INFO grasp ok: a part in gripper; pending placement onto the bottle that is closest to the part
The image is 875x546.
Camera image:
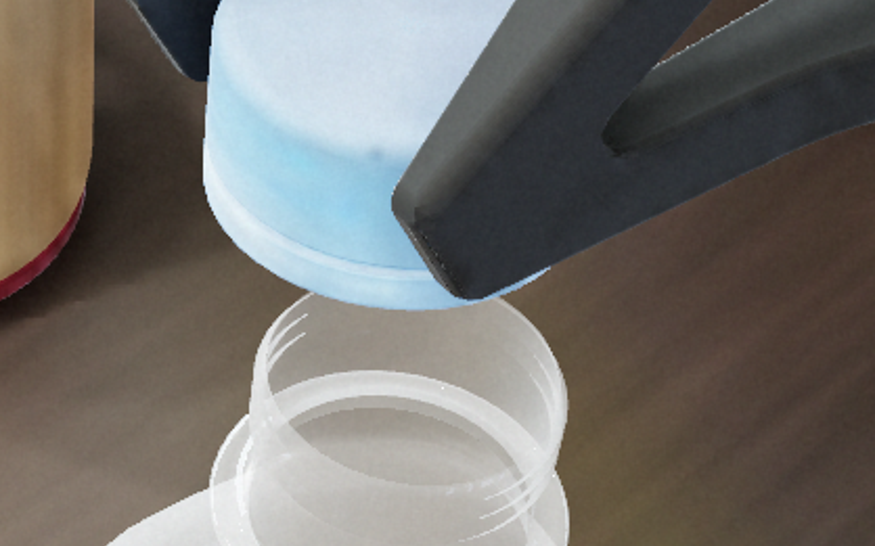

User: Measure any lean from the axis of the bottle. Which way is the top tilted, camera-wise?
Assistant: Away from the camera.
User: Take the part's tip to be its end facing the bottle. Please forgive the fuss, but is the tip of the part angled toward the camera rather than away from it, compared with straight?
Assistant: Yes
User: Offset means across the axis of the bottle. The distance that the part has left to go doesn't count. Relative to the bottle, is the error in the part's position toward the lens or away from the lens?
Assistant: Away from the lens
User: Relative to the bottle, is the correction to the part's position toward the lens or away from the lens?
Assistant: Toward the lens
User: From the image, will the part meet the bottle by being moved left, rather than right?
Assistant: No
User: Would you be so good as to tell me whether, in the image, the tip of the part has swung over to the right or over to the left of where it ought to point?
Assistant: It has swung 3° over to the right.
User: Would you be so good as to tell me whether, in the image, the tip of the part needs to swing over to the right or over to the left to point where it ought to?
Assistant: It needs to swing 3° over to the left.
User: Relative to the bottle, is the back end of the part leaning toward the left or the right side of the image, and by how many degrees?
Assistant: Toward the left side, 3 degrees
